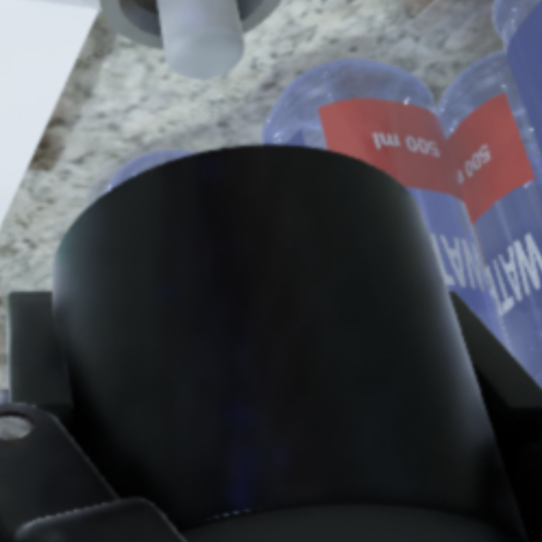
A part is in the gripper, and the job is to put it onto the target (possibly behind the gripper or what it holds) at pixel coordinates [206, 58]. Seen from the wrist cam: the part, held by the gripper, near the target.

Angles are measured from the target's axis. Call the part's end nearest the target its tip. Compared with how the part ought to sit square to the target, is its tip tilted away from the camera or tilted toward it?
Away from the camera
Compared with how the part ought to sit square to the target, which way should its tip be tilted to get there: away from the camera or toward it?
Toward it
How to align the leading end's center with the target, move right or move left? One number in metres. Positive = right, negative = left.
0.001
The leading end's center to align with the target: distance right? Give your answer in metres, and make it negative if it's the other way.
0.001
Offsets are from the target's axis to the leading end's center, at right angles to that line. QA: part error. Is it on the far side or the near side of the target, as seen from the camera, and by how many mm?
Far side, 5 mm
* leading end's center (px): (237,269)
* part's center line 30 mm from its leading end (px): (273,469)
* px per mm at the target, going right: 6.7
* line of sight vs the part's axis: 55°
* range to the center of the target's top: 17.6 cm
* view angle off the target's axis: 52°
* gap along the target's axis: 0.033 m
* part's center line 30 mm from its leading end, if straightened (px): (273,482)
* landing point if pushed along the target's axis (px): (204,79)
